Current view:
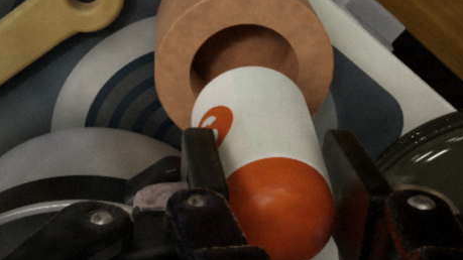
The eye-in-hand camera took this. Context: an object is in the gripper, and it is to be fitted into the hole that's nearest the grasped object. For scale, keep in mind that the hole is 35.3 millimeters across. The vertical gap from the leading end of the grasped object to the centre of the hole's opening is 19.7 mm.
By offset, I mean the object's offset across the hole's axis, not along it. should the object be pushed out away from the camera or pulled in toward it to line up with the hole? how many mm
pulled in toward the camera, 3.6 mm
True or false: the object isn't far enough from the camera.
False
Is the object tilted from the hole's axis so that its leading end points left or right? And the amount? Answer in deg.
left, 0.7 degrees
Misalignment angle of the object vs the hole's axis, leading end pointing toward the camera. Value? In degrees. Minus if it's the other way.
-0.6
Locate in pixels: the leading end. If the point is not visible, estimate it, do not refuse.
[247, 115]
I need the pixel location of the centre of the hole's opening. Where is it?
[243, 74]
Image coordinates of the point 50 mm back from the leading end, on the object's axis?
[275, 218]
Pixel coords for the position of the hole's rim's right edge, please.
[297, 61]
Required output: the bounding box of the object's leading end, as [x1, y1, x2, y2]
[191, 64, 304, 162]
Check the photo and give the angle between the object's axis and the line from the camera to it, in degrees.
30.0 degrees
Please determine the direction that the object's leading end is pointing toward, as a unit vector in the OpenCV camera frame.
[0.01, -0.48, 0.88]
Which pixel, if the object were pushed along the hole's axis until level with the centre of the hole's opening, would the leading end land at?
[240, 85]
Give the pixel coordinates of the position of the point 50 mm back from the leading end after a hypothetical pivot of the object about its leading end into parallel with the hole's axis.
[273, 220]
